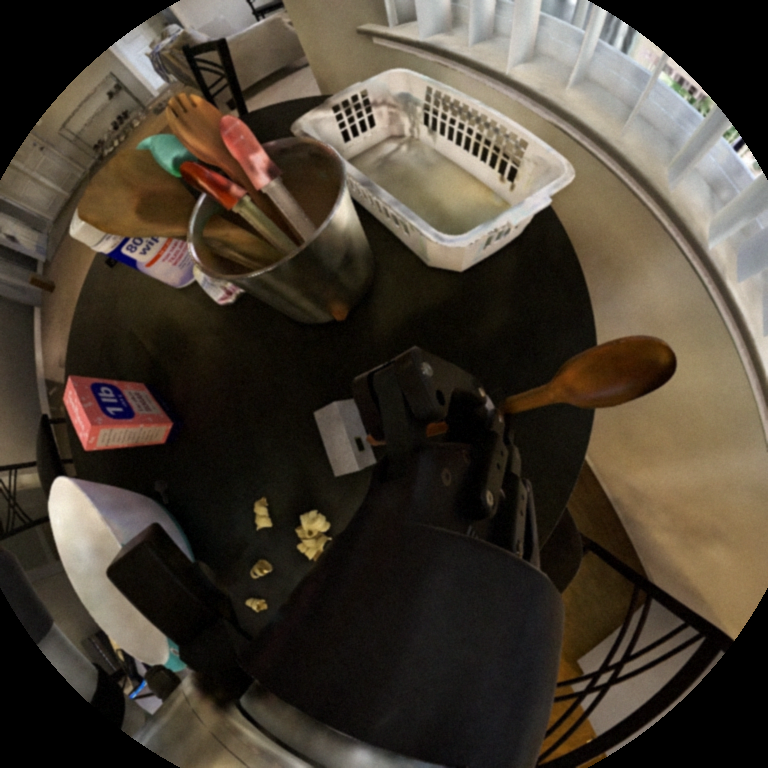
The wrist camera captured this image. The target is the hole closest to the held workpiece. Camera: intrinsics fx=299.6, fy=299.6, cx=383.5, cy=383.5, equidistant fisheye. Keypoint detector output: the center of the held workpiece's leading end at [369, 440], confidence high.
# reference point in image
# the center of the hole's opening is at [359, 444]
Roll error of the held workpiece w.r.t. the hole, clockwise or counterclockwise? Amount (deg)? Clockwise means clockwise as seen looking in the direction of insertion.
Hard to tell from this view: probably between 29° counterclockwise and 57° counterclockwise. I'd look again from closer, or from another side.
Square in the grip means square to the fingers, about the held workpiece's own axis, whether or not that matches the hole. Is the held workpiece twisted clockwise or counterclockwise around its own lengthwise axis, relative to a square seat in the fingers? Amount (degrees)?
Unclear from this view: somewhere between 6° clockwise and 22° counterclockwise. A closer look or another angle would help.
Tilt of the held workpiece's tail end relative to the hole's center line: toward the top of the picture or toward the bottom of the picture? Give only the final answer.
down
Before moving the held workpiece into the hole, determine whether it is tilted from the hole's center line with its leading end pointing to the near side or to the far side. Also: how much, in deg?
far side, 11°
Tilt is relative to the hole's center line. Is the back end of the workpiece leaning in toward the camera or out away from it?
toward
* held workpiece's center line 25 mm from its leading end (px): [388, 435]
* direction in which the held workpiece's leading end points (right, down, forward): [-0.66, 0.28, 0.70]
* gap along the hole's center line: 12.1 mm
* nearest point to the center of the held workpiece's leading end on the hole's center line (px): [369, 440]
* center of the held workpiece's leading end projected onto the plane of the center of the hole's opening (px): [359, 443]
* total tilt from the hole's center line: 12°
